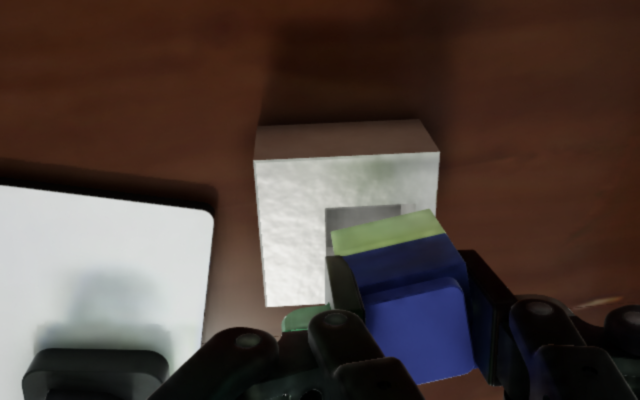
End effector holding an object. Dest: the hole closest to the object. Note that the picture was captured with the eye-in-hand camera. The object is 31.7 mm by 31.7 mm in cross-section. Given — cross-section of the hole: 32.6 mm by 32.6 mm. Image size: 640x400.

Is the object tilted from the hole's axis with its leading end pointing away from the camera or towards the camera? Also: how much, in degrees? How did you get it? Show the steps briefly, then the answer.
If it were straight, the object would be seen about 35° from end-on
It's seen about 27° from end-on
Its back end leans 35 - 27 = 8° towards the camera, so its leading end points away from the camera
Answer: away, 8°
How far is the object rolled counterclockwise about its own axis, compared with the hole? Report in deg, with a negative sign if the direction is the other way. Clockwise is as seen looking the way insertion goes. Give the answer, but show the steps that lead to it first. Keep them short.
Across its leading end, its midline runs from (341, 275) to (438, 253)
Matched to the hole, that would run from (339, 266) to (438, 261)
So it's rolled about 11° counterclockwise
Answer: 11
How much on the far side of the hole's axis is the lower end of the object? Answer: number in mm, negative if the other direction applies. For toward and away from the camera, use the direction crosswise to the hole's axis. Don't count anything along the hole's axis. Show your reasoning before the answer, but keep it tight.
Leading end at (389, 264), hole at (369, 244)
Gap along the axis ≈ 27.2 mm
Pushed straight in, it lands at (377, 222)
Its miss has a component of 19.4 px towards the camera
Scale that way ≈ 2.35 px/mm
Offset = 19.4 / 2.35 = 8.3 mm
Answer: -8.3
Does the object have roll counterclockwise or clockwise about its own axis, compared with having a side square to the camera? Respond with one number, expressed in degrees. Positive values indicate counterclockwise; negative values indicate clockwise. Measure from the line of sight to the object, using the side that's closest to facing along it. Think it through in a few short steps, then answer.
Across its leading end, its midline runs from (341, 275) to (438, 253)
Square to the camera, that would run from (342, 281) to (436, 247)
So it's rolled about 8° clockwise
Answer: -8
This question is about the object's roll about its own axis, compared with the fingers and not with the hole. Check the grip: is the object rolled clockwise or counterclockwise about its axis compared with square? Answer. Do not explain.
counterclockwise
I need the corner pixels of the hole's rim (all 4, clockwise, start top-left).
(324, 208), (415, 203), (411, 279), (326, 283)
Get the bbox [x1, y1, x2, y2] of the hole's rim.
[324, 203, 415, 283]
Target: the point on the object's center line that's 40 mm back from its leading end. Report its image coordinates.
(414, 332)
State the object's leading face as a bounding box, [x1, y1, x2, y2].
[330, 207, 445, 317]
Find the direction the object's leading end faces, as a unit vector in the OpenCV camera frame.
[-0.05, -0.33, 0.94]
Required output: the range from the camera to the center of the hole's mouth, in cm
21.6 cm
